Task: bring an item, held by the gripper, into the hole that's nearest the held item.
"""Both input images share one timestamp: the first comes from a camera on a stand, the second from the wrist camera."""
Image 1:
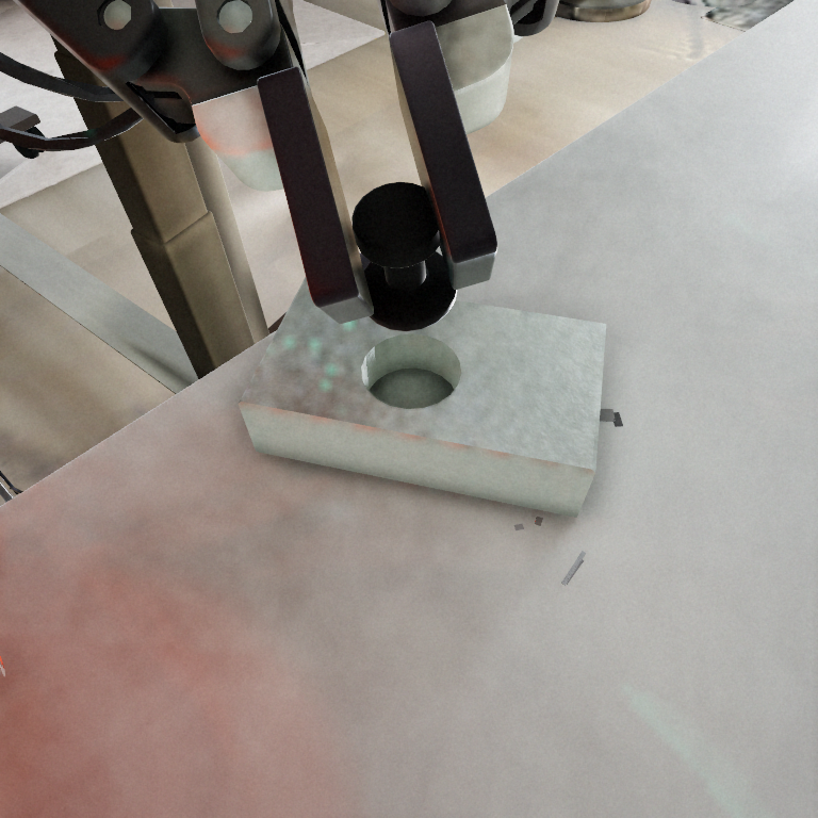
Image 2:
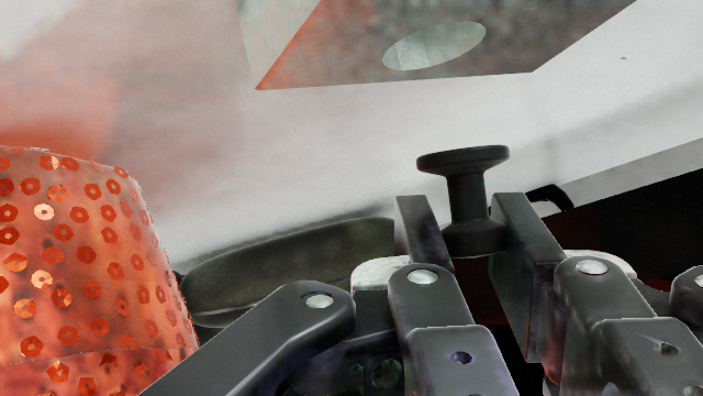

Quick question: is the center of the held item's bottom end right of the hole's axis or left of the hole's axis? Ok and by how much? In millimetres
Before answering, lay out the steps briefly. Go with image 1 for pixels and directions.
Leading end at [408, 292], hole at [411, 369]
Gap along the axis ≈ 24.1 mm
Pushed straight in, it lands at [410, 371]
Its miss has a component of 1.3 px left
Scale that way ≈ 4.26 px/mm
Offset = 1.3 / 4.26 = 0.3 mm
=> 0.3 mm left
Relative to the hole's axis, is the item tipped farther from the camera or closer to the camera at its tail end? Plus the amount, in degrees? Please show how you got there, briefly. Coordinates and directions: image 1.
Leading end at [408, 292]
20 mm back along its center line: [397, 222]
If it were straight, that would be at [406, 206]
The difference has a component of 13.1 px closer to the camera
At about 3.37 px/mm, that's 13.1 / 3.37 = 3.9 mm
Its tail end leans asin(3.9 / 20) = 11° that way, so its leading end points farther from the camera
=> 11° closer
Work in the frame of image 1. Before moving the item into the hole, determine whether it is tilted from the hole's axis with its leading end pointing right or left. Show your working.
Leading end at [408, 292]
20 mm back along its center line: [397, 222]
If it were straight, that would be at [406, 206]
The difference has a component of 9.2 px left
At about 5.67 px/mm, that's 9.2 / 5.67 = 1.6 mm
Its tail end leans asin(1.6 / 20) = 5° that way, so its leading end points right
=> right
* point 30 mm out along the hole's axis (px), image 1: [409, 268]
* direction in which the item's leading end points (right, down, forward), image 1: [0.09, 0.45, 0.89]
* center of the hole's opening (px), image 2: [433, 47]
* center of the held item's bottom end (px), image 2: [461, 151]
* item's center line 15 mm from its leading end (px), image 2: [470, 220]
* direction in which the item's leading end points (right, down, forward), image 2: [-0.12, -0.99, 0.02]
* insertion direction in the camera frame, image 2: [-0.24, -0.95, 0.20]
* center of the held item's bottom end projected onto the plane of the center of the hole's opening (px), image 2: [432, 48]
